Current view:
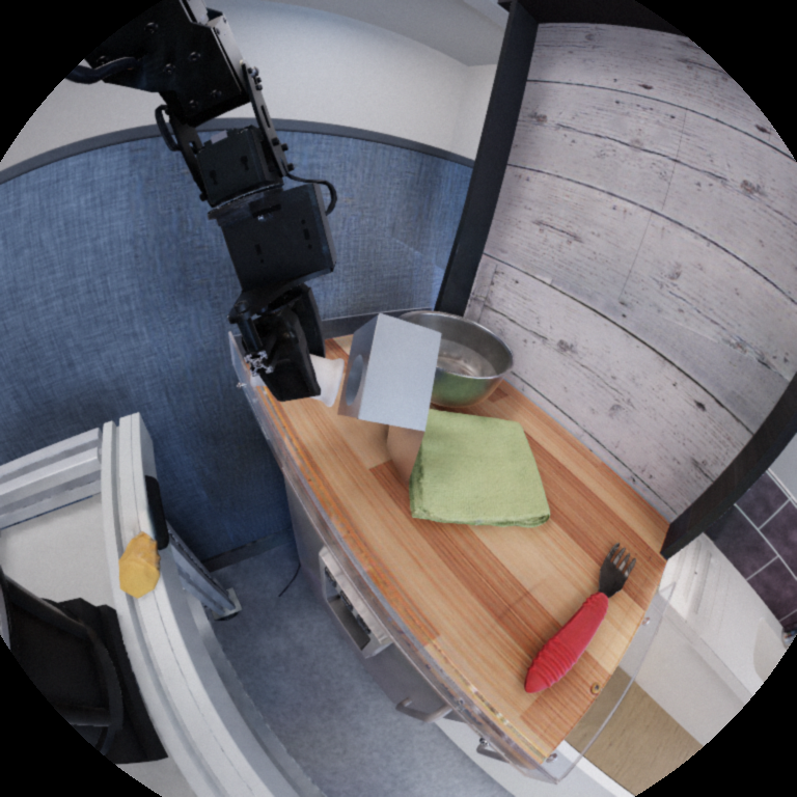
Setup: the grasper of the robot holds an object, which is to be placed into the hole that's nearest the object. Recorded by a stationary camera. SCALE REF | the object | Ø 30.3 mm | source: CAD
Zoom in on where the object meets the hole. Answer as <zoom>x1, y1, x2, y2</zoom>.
<zoom>290, 330, 410, 450</zoom>
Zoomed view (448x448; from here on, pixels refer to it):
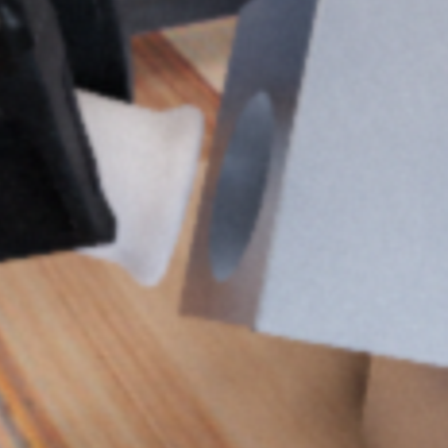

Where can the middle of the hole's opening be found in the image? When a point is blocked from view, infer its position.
[239, 186]

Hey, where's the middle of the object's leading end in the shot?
[178, 198]

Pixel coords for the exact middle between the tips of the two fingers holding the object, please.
[54, 183]

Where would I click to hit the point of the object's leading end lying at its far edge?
[169, 196]

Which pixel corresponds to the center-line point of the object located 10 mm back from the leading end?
[120, 182]

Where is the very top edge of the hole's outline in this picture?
[261, 91]

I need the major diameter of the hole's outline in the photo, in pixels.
194

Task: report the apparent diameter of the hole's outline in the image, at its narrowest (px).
48

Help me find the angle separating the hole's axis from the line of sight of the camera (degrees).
75.7

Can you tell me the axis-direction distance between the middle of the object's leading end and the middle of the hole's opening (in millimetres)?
8.1

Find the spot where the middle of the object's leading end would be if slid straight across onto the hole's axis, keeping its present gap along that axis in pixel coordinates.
[191, 175]

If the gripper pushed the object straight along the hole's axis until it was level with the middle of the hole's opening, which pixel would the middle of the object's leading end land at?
[225, 209]

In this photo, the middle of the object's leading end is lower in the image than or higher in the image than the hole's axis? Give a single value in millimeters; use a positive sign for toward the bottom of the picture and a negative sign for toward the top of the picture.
4.1

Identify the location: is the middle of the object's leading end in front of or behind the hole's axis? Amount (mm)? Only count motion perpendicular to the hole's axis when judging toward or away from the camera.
Can't tell exactly from this view: probably between 3.0 mm in front and 9.0 mm behind. I'd look again from closer, or from another side.

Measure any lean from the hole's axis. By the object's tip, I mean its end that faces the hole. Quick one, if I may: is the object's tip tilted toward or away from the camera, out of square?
Toward

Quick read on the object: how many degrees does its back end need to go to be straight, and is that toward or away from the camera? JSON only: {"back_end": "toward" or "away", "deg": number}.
{"back_end": "toward", "deg": 5.0}
